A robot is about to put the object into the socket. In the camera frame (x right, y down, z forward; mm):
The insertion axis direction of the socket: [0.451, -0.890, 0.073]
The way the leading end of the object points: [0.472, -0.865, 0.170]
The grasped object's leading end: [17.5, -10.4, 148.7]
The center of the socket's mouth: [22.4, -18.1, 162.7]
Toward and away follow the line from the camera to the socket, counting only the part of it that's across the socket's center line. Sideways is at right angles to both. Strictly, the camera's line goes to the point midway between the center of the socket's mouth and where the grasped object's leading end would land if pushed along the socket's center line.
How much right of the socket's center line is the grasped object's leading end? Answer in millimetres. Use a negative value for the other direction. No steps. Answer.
0.1
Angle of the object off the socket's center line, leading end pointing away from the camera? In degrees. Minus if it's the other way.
6
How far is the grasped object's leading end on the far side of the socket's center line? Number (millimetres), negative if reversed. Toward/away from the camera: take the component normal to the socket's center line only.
-13.3
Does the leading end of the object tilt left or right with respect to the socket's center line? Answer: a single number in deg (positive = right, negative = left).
1
